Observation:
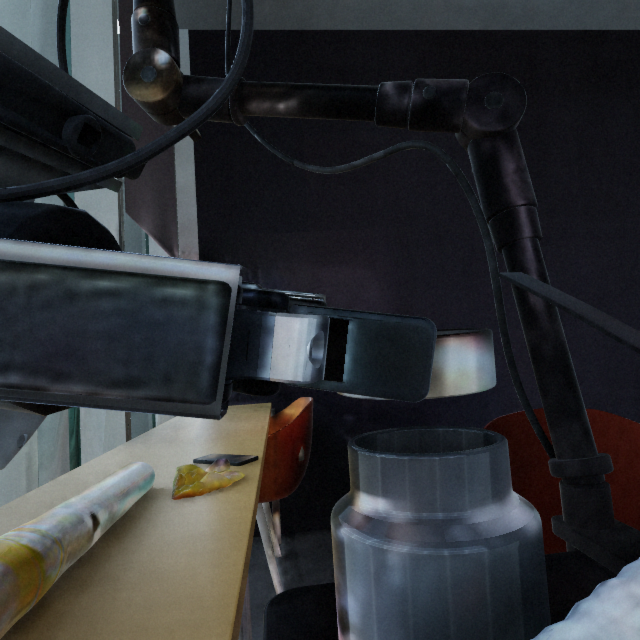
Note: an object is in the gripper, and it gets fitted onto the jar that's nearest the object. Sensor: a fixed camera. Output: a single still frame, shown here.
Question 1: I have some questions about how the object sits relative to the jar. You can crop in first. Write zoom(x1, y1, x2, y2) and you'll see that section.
zoom(220, 290, 560, 630)
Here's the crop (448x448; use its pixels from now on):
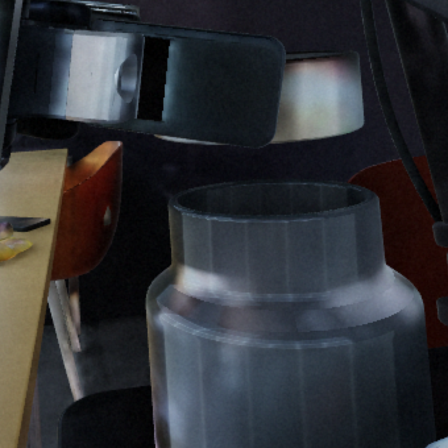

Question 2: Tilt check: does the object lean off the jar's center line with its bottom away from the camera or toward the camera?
away

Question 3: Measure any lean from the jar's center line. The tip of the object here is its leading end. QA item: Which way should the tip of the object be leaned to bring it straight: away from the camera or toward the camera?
The tip should be leaned 5° toward the camera.

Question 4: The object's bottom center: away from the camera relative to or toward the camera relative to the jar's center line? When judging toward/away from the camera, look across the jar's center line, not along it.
away
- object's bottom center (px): [253, 127]
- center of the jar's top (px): [268, 193]
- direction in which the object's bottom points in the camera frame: [0.08, 1.00, -0.01]
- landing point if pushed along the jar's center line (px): [259, 190]
